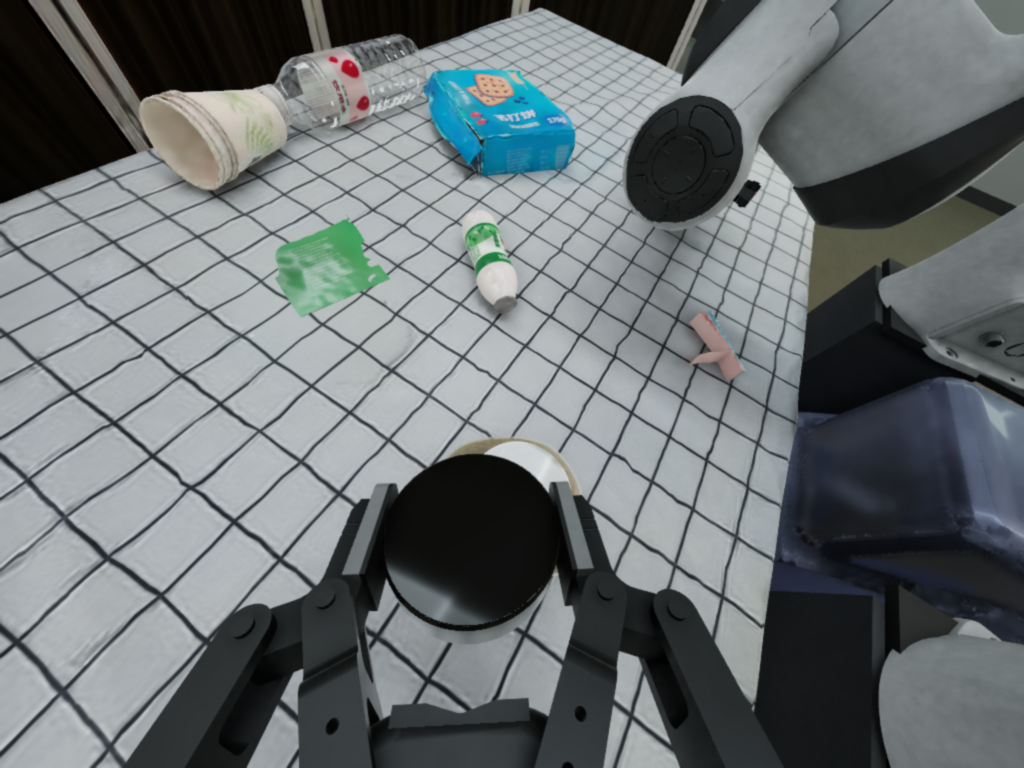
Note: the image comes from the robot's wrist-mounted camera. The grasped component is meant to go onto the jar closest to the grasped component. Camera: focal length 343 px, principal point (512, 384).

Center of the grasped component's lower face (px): (473, 545)
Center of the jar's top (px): (520, 492)
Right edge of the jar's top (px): (572, 494)
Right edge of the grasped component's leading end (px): (553, 542)
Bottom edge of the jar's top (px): (521, 552)
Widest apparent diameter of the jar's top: 111 px
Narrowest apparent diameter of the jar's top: 104 px
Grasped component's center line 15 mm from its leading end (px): (473, 527)
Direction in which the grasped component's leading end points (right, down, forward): [-0.05, 0.74, 0.67]
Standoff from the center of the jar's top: 20 mm
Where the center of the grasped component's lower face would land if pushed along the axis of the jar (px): (470, 548)

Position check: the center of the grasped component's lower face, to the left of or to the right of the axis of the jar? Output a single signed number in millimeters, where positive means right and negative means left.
-23

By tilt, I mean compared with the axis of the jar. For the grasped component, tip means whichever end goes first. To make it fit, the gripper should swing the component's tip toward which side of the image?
Left

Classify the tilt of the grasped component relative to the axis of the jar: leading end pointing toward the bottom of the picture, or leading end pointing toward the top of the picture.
Down

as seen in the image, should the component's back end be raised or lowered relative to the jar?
it should be lowered.

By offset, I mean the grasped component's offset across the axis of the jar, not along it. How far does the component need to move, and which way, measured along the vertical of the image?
25 mm toward the top

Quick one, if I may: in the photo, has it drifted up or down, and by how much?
Down, 25 mm
